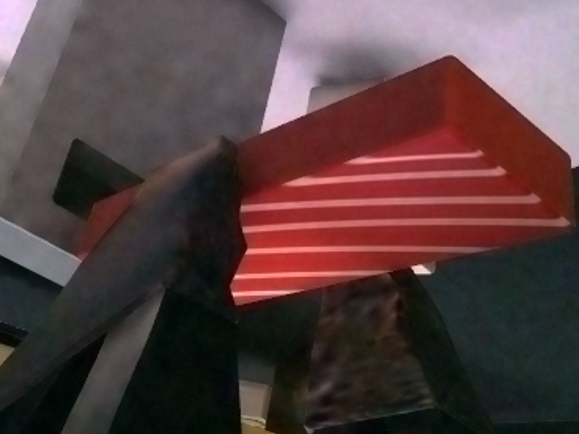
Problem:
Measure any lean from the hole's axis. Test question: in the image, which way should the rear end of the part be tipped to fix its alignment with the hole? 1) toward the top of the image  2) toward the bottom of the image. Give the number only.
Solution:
2
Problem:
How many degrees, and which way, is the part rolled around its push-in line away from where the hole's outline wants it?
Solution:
2° clockwise.
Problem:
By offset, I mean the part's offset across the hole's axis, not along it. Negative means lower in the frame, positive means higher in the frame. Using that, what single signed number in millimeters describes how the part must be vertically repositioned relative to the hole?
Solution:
+11 mm
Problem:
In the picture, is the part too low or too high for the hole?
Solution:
It's too low in the picture.
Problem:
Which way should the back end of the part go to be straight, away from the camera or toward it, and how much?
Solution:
Away from the camera, 2 degrees.
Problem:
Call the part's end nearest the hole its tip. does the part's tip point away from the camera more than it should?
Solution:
yes
